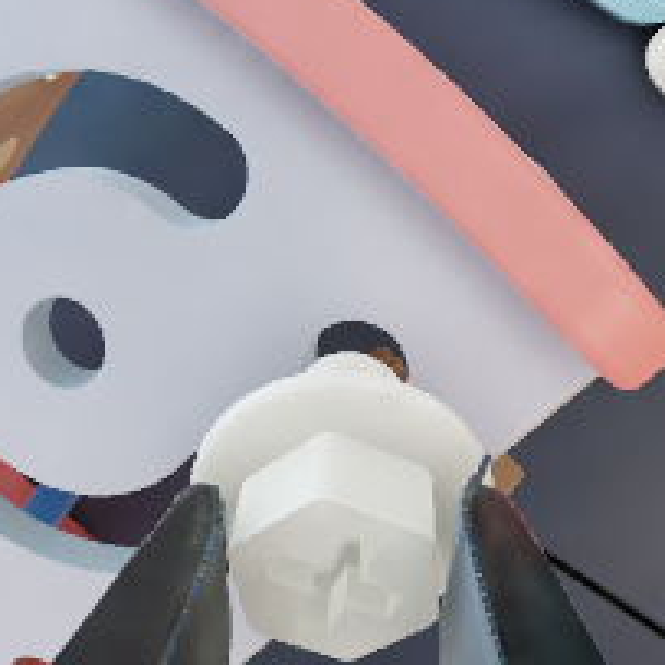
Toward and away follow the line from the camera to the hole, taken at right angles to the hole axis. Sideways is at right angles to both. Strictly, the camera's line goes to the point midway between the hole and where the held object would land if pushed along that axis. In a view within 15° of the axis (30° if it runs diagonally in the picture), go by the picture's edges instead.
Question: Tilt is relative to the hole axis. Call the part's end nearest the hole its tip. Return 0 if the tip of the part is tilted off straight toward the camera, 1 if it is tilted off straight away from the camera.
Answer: 0
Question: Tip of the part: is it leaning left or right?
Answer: Left.
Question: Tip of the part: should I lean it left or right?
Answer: Right.
